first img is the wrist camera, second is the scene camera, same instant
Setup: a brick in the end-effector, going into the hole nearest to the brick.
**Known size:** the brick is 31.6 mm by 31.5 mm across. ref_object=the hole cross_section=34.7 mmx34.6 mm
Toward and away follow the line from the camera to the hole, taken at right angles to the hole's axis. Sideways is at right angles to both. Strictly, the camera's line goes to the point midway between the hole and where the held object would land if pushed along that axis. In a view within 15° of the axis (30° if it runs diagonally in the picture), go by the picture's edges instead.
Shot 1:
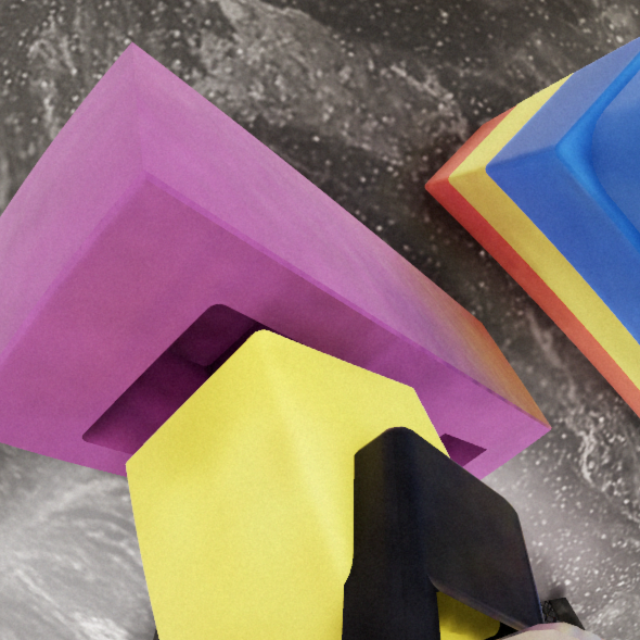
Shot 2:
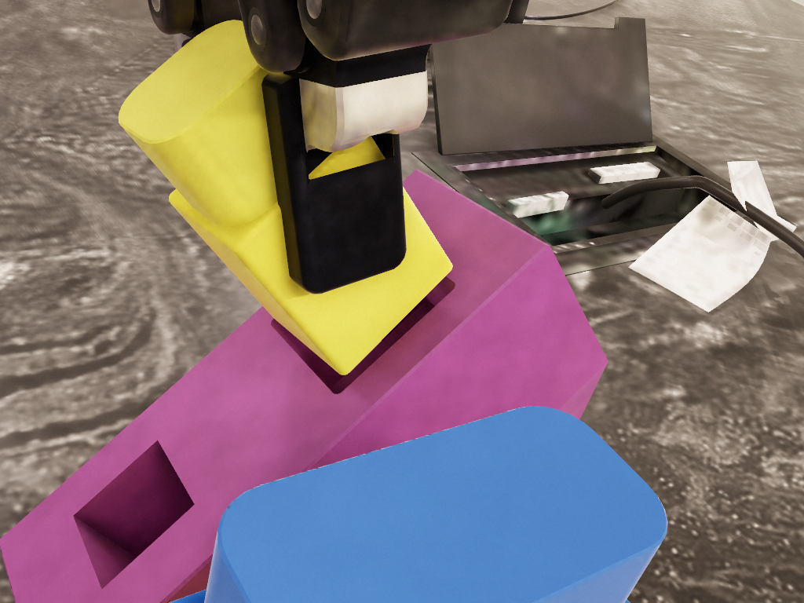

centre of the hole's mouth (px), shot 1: (227, 410)
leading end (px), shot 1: (273, 428)
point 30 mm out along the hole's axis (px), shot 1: (283, 588)
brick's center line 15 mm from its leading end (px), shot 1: (305, 522)
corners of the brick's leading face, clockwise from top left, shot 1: (259, 325), (416, 387), (282, 492), (121, 465)
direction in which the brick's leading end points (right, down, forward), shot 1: [-0.35, -0.66, 0.66]
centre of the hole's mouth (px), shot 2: (358, 305)
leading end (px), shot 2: (359, 292)
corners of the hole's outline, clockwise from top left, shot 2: (268, 323), (376, 226), (458, 285), (336, 396)
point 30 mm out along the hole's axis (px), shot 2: (287, 214)
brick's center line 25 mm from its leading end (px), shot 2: (296, 211)
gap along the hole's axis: 8.9 mm
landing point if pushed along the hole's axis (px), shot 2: (378, 317)
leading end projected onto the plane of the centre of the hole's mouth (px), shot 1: (257, 380)
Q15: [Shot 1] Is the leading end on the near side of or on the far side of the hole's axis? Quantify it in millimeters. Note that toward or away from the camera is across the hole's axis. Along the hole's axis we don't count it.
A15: near side, 5.5 mm
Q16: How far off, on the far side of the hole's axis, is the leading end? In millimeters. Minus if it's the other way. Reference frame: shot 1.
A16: -5.5
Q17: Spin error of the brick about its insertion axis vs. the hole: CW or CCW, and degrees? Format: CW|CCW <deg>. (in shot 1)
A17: CCW 4
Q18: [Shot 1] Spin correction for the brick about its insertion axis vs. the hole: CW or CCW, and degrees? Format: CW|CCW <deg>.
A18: CW 4
